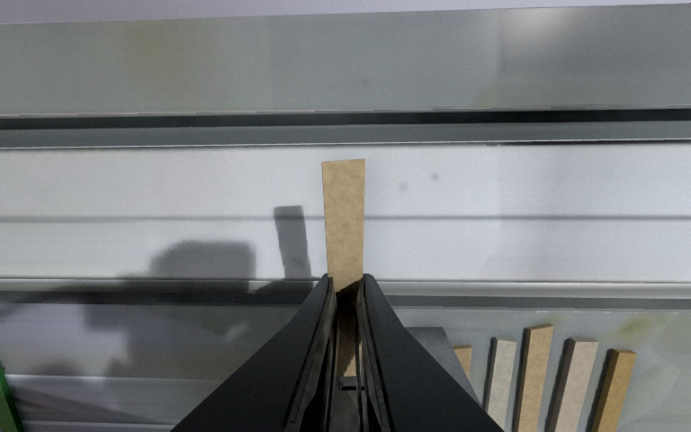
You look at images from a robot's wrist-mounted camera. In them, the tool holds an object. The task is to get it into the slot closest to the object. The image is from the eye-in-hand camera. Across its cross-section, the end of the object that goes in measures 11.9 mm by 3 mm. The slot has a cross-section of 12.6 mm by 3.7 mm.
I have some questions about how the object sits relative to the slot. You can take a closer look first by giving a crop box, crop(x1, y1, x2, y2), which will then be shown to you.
crop(270, 270, 430, 430)
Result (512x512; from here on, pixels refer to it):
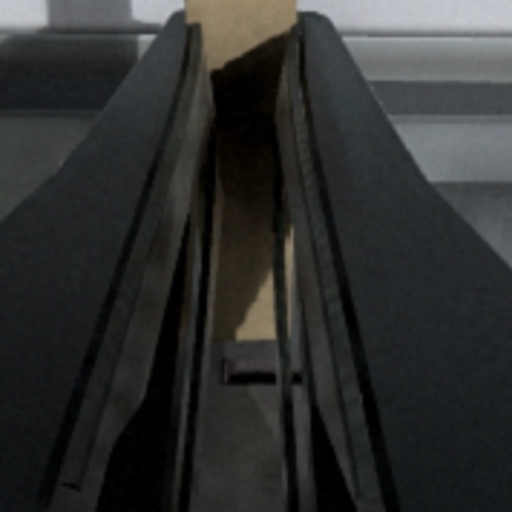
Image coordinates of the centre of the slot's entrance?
(273, 371)
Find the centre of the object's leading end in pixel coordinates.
(247, 332)
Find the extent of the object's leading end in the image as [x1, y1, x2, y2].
[203, 321, 290, 343]
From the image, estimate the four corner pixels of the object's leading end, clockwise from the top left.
(204, 321), (290, 323), (290, 343), (203, 342)
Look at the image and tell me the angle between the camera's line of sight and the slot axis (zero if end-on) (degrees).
43°
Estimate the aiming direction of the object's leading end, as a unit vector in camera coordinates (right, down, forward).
[0.02, 0.93, 0.36]
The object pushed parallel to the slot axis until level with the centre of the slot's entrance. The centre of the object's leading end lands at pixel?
(247, 348)
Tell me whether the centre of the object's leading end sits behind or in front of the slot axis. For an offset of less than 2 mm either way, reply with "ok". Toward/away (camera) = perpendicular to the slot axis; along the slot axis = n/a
Behind
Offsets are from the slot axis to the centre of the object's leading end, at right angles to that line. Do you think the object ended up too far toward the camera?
No
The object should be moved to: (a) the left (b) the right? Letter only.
b
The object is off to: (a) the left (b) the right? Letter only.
a
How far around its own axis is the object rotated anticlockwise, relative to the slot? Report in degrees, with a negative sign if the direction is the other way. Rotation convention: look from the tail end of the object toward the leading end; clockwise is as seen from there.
0
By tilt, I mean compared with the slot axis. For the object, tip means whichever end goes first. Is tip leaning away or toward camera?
away
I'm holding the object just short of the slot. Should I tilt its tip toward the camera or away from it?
Toward the camera.
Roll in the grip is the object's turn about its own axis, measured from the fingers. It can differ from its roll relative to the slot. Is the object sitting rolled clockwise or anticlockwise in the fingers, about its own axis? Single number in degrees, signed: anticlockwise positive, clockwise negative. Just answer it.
-1
